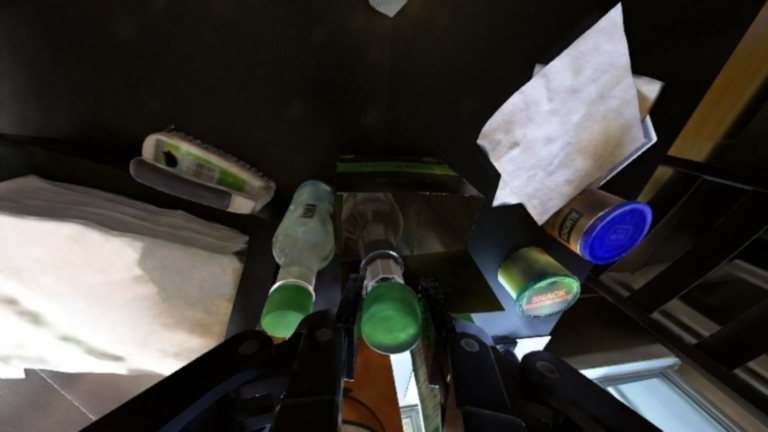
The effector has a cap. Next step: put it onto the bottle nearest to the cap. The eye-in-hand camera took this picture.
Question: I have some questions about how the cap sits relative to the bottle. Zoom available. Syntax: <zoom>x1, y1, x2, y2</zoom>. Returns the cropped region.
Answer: <zoom>320, 230, 460, 370</zoom>
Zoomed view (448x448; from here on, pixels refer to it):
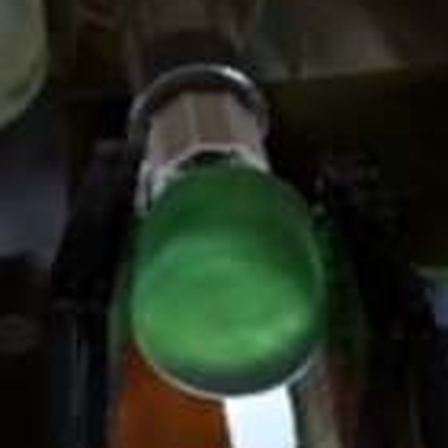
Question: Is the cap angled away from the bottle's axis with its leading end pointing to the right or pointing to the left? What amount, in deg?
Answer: 8° right
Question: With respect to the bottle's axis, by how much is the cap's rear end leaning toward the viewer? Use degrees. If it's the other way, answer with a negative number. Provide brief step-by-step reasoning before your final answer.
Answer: If it were straight, the cap would be seen about 51° from end-on
It's seen about 39° from end-on
Its rear end leans 51 - 39 = 12° toward the viewer, so its leading end points away from the viewer
Final answer: +12
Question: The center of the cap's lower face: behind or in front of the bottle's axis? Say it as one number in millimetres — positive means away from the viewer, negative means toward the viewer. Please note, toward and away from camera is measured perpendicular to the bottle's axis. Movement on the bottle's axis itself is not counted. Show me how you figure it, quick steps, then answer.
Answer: Leading end at (229,238), bottle at (211,188)
Gap along the axis ≈ 14.5 mm
Pushed straight on, it lands at (213,166)
Its miss has a component of 20.4 px toward the viewer
Scale that way ≈ 4.29 px/mm
Offset = 20.4 / 4.29 = 4.8 mm
Final answer: -4.8
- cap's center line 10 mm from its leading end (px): (229,288)
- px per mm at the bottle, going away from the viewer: 4.2
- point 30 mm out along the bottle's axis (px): (247,358)
